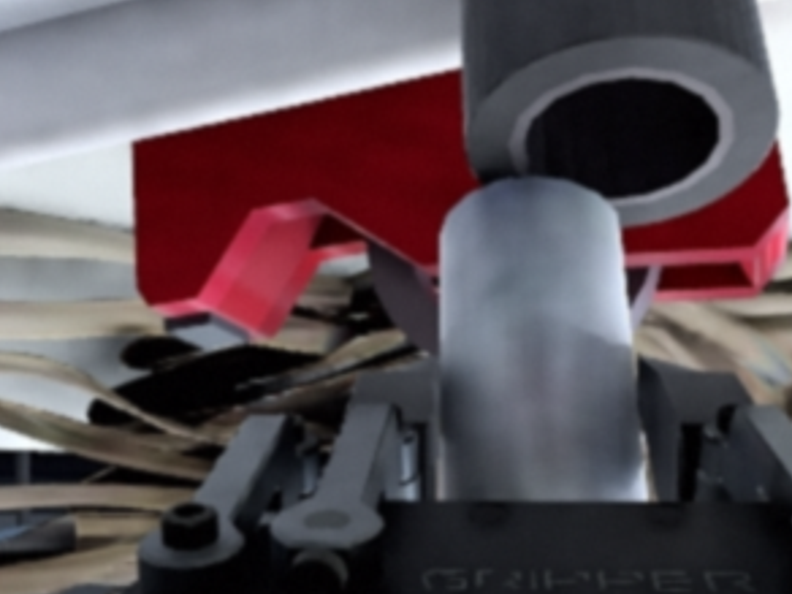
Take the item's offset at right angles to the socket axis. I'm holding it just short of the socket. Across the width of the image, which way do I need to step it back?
To the right.
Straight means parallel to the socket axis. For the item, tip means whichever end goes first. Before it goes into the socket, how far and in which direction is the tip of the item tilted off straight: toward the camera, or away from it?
3° away from the camera
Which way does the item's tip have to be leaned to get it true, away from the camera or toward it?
Toward
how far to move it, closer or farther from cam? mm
closer, 21 mm
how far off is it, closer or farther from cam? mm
farther, 21 mm
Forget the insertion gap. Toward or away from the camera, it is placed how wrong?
Too far away from the camera
